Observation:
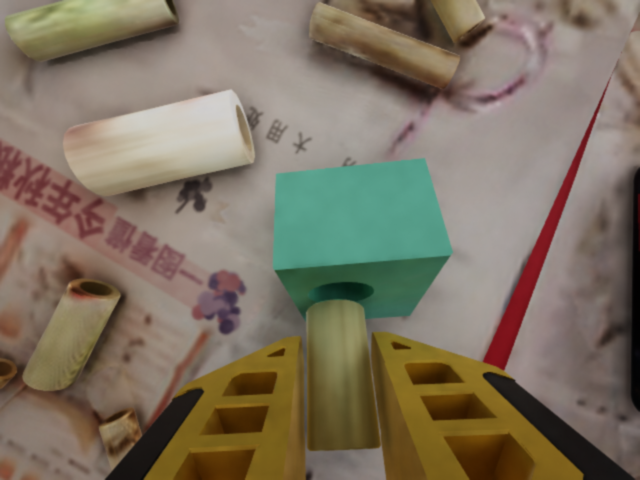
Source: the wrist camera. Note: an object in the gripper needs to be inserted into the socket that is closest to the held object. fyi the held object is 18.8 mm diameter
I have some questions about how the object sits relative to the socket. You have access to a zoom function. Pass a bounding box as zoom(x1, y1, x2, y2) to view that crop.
zoom(230, 190, 520, 480)
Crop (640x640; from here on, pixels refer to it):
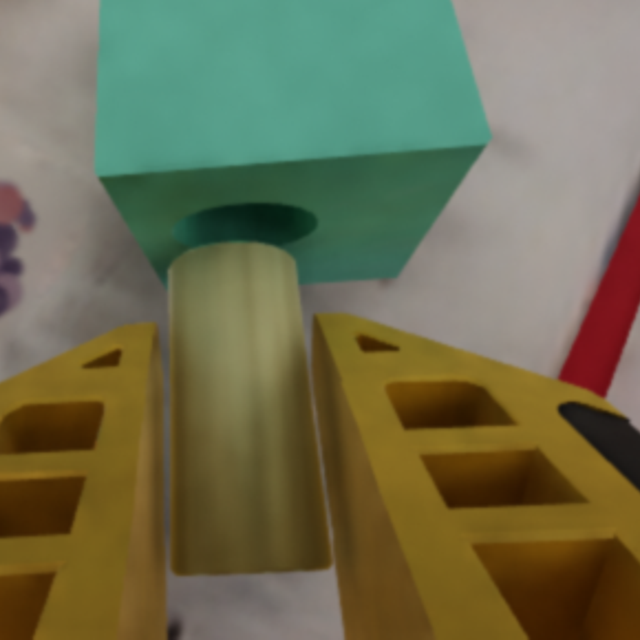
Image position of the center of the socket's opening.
(244, 229)
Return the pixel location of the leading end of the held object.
(231, 265)
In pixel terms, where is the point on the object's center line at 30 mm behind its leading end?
(247, 498)
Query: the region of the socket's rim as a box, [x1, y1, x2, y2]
[170, 202, 318, 251]
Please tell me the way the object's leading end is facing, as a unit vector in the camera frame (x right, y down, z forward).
[-0.03, -0.82, 0.57]
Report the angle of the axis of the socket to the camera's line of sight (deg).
72°
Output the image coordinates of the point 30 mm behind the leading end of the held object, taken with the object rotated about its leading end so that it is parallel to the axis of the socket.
(248, 498)
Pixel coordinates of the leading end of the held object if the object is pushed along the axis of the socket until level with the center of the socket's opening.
(231, 253)
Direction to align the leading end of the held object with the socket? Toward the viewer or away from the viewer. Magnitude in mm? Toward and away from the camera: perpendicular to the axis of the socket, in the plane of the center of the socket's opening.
toward, 11 mm
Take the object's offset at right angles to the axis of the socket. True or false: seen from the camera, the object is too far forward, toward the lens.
False
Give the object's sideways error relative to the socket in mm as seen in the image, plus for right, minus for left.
-2 mm
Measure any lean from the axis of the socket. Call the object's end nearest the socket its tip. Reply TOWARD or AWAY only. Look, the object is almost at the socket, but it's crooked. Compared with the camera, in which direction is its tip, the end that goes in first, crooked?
AWAY
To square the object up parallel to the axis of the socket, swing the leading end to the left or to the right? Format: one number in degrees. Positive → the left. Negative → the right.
0
